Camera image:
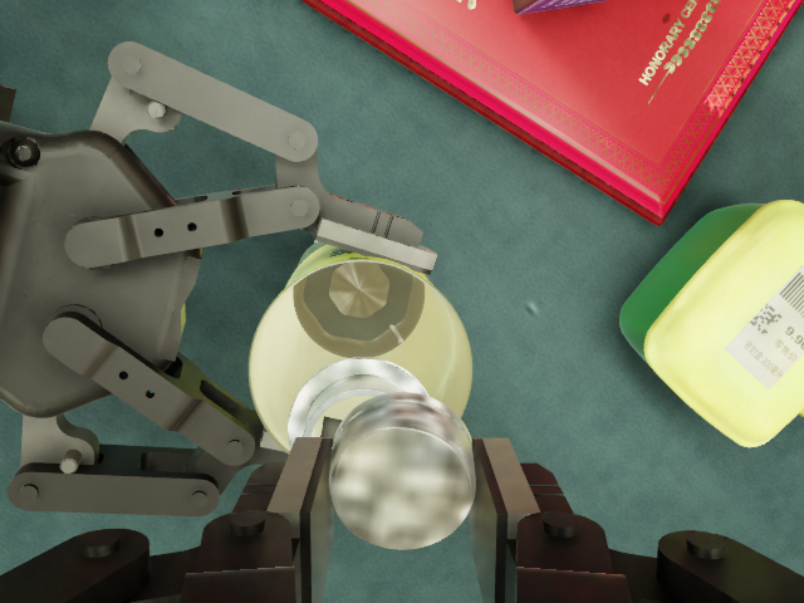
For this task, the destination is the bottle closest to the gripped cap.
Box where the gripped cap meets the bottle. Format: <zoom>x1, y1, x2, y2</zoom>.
<zoom>190, 213, 580, 603</zoom>
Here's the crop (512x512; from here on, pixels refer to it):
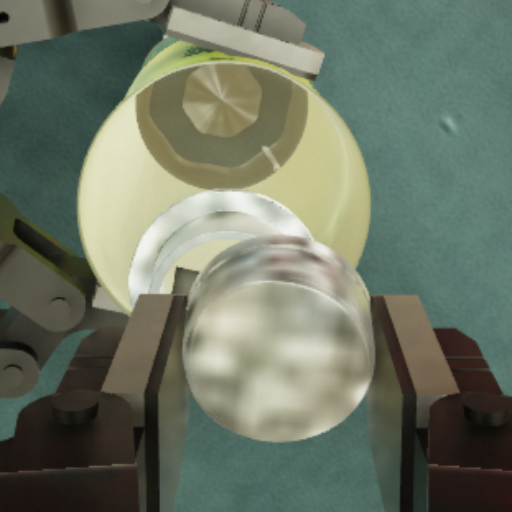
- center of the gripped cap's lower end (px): (278, 318)
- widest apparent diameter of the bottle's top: 161 px
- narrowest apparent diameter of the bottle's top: 153 px
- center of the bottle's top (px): (227, 308)
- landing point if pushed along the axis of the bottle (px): (276, 307)
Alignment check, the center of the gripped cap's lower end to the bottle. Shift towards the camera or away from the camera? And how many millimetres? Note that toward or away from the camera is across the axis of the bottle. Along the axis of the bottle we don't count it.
towards, 1 mm
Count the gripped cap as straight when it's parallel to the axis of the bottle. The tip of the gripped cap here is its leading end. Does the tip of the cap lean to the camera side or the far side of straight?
It leans to the camera side, by 9°.
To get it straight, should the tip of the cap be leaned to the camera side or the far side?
Lean it 9° to the far side.
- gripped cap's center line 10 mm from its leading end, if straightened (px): (283, 343)
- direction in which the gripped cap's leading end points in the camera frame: [0.00, -0.34, 0.94]
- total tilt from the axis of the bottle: 10°
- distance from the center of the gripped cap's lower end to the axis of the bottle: 8 mm
